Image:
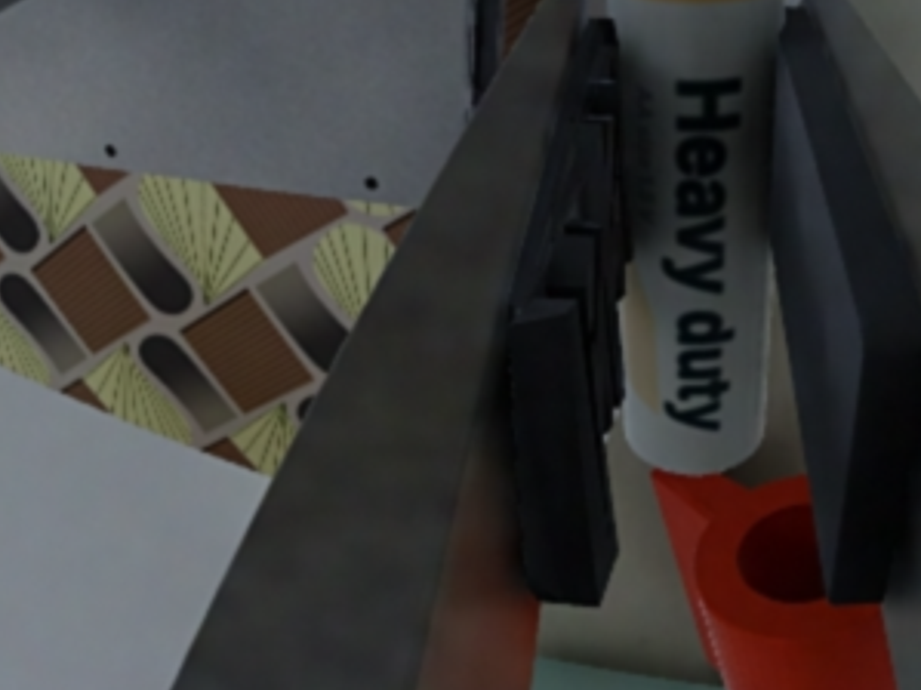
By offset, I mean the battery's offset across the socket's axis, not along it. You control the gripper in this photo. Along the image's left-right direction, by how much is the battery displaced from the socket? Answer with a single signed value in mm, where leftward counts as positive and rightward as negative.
+8.9 mm

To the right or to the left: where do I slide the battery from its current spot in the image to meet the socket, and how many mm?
To the right, 8.9 mm

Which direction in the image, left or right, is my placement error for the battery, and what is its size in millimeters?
Left, 8.9 mm

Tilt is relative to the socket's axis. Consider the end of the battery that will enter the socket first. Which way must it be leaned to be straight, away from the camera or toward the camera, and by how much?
Toward the camera, 2°

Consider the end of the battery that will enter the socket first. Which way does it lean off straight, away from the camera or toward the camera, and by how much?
Away from the camera, 2°

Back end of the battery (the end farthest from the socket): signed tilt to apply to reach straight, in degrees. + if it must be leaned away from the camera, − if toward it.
2°

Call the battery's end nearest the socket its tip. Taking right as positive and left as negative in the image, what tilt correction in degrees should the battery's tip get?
10°

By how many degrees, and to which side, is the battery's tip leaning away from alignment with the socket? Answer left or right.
10 degrees, left

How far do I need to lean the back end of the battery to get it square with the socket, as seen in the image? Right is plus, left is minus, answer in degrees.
-10°
